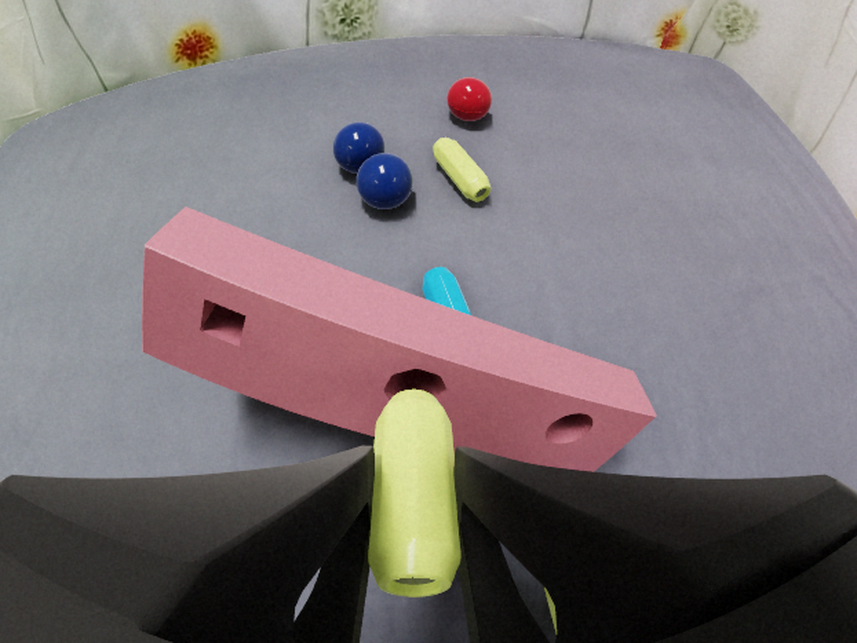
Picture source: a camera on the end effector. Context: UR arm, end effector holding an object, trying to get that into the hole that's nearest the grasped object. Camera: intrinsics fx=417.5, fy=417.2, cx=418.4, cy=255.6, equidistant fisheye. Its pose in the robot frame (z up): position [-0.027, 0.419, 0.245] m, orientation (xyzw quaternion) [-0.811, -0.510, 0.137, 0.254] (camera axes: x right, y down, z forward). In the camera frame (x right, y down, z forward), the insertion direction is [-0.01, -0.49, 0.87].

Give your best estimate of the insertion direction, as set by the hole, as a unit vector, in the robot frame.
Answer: [-0.80, 0.40, -0.45]
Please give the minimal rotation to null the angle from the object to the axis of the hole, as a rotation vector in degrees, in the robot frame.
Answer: [3, 5, 0]
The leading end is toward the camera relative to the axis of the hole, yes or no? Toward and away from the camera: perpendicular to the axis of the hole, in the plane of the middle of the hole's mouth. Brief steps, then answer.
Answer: Leading end at (413, 407), hole at (415, 390)
Gap along the axis ≈ 15.8 mm
Pushed straight in, it lands at (413, 366)
Its miss has a component of 24.4 px toward the camera
Scale that way ≈ 2.22 px/mm
Offset = 24.4 / 2.22 = 11.0 mm
Answer: yes
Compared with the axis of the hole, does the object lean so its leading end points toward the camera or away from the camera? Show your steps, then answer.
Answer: If it were straight, the object would be seen about 50° from end-on
It's seen about 45° from end-on
Its tail end leans 50 - 45 = 5° toward the camera, so its leading end points away from the camera
Answer: away
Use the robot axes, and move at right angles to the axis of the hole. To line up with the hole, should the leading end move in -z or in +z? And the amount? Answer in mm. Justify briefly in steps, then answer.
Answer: Move right ≈ 0.6 mm, along [0.44, 0.90, 0.03]
Move away from the camera ≈ 11.0 mm, along [0.42, -0.18, -0.89]
z: 0.6 × 0.03 + 11.0 × -0.89 = -9.8 mm
Answer: -z, 9.8 mm
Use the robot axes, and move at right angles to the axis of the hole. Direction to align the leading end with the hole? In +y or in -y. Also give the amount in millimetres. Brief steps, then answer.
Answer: Move right ≈ 0.6 mm, along [0.44, 0.90, 0.03]
Move away from the camera ≈ 11.0 mm, along [0.42, -0.18, -0.89]
y: 0.6 × 0.9 + 11.0 × -0.18 = -1.4 mm
Answer: -y, 1.4 mm
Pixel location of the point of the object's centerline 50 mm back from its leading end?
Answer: (414, 580)
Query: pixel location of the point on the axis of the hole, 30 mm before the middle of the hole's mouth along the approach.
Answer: (416, 471)
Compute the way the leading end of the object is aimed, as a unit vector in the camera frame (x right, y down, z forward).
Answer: [-0.01, -0.40, 0.91]
